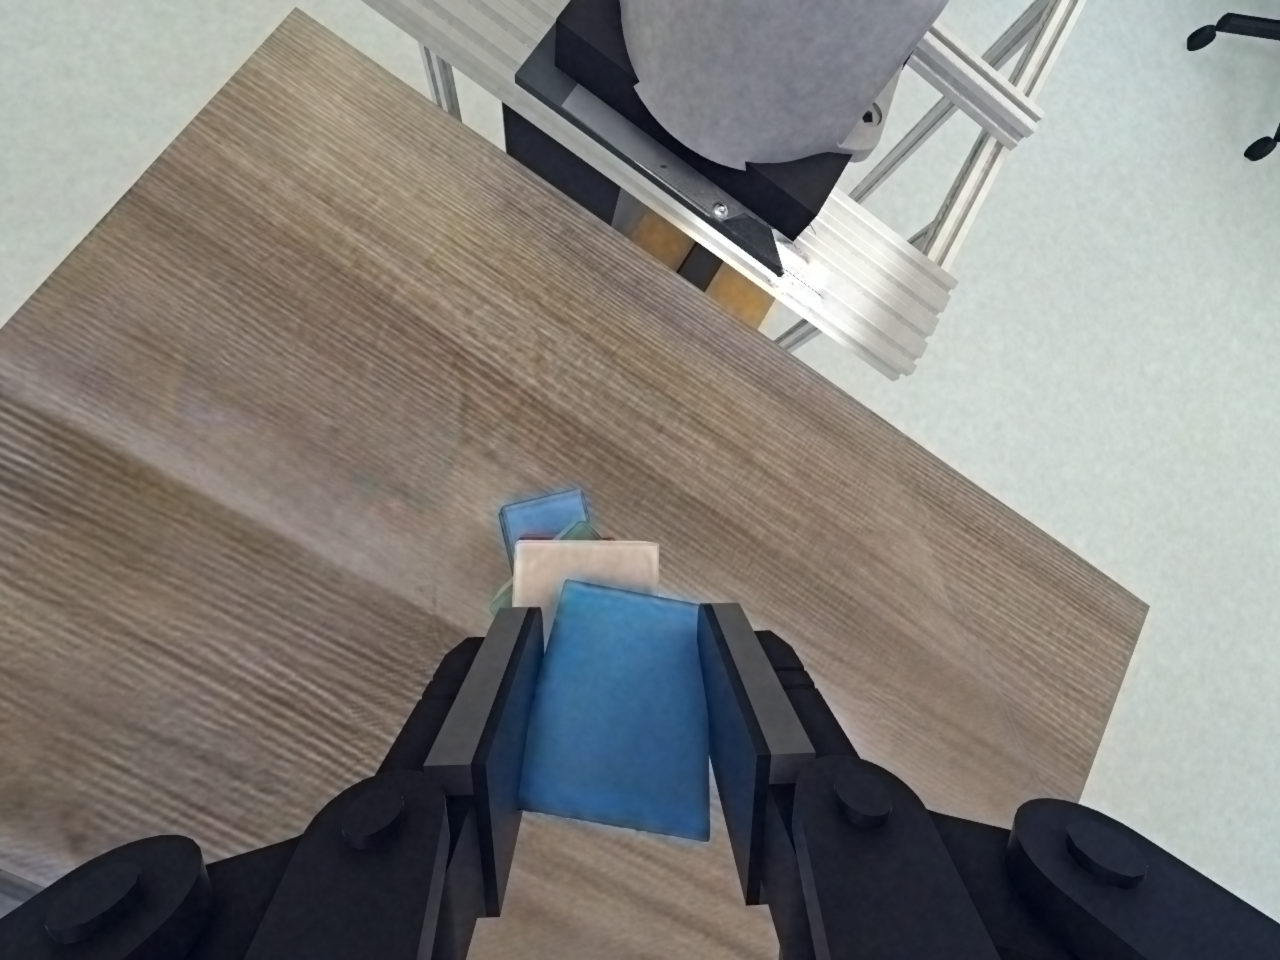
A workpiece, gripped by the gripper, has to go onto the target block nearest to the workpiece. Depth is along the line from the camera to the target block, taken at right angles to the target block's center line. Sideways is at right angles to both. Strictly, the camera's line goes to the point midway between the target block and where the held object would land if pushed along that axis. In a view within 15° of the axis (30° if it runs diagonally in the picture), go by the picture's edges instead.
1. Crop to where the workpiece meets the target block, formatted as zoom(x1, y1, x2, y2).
zoom(440, 480, 850, 890)
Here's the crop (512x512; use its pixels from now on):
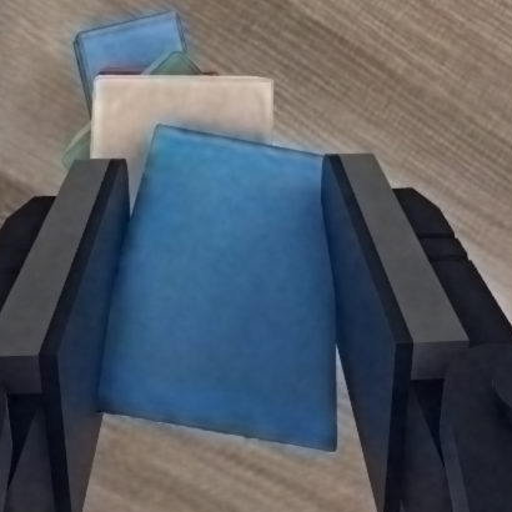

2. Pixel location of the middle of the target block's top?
[184, 165]

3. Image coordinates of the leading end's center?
[229, 227]

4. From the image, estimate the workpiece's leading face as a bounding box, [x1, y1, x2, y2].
[120, 122, 334, 333]

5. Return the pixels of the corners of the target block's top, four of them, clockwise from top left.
[92, 76], [275, 78], [272, 251], [84, 260]

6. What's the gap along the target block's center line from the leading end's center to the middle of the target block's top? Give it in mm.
Unclear from nearly end-on: probably 0 to 6 mm. A side view would settle it.

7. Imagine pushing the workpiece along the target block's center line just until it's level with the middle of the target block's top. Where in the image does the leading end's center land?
[225, 220]

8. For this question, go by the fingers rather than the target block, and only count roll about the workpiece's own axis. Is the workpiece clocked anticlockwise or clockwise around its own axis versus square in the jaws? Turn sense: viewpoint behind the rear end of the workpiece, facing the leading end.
Clockwise

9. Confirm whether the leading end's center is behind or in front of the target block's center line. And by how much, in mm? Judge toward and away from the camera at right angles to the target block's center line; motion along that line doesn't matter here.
Behind, 11.5 mm

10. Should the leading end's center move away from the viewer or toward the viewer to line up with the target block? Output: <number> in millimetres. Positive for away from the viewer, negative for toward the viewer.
-11.5

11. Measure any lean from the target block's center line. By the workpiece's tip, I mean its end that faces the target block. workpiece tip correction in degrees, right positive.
-8

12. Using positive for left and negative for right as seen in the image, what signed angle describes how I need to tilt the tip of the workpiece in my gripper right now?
8°

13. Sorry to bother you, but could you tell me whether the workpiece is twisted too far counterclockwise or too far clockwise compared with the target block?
Clockwise

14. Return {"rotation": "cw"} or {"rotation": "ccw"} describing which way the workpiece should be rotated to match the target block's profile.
{"rotation": "ccw"}
